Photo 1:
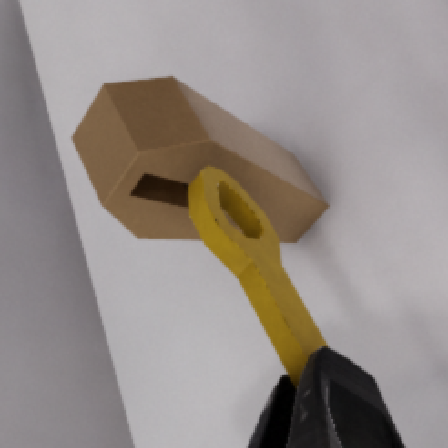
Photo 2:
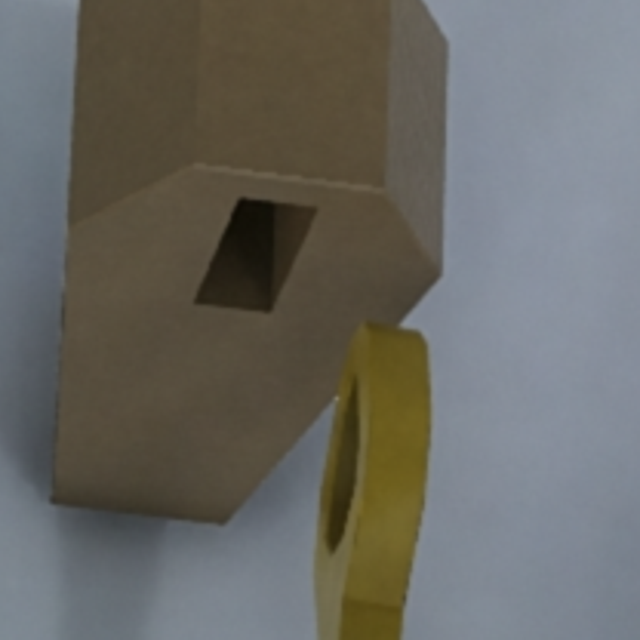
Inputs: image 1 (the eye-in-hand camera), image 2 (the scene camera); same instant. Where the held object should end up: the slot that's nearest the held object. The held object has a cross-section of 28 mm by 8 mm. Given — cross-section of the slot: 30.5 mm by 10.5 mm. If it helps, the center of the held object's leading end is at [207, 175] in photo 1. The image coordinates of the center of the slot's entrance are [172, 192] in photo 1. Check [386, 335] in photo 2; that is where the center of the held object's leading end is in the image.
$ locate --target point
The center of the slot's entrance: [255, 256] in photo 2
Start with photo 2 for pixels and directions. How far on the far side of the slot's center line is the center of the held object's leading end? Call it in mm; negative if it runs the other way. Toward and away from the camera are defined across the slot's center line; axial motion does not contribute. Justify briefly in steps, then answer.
Photo 2: leading end at [386, 335], slot at [255, 256]
Photo 1: leading end at [207, 175], slot at [172, 192]
Let g be the gap along the axis, d the offset away from photo 2's camera, and s the offset to the right in photo 2
s ≈ 17.4 mm
In photo 2 it looks 9.5 mm out along the axis: 0.88 g + 0.47 d = 9.5
In photo 1 it looks 12.9 mm across the axis (right is positive): 0.76 d + 0.65 s = 12.9
Solving: g = 9.7 mm, d = 2.1 mm
Final answer: +2.1

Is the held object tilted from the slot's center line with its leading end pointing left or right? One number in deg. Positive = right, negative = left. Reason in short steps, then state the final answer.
Leading end at [386, 335]
30 mm back along its center line: [367, 546]
If it were straight, that would be at [380, 544]
The difference has a component of 12.7 px left
At about 7.84 px/mm, that's 12.7 / 7.84 = 1.6 mm
Its back end leans asin(1.6 / 30) = 3° that way, so its leading end points right
Final answer: +3
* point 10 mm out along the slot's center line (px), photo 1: [183, 212]
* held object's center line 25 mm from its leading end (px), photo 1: [238, 232]
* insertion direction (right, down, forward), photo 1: [-0.47, -0.76, 0.44]
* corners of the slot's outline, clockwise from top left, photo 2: [239, 197], [319, 207], [270, 313], [192, 303]
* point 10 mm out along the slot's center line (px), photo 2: [252, 324]
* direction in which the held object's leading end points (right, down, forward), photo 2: [0.08, -0.88, 0.47]
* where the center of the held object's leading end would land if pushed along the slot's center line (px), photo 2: [388, 267]
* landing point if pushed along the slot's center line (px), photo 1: [196, 155]

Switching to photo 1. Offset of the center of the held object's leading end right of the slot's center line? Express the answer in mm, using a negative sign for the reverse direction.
+13.3

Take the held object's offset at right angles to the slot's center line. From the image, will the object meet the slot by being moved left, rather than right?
Yes

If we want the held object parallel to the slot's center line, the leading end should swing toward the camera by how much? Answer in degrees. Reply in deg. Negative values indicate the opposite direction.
-3
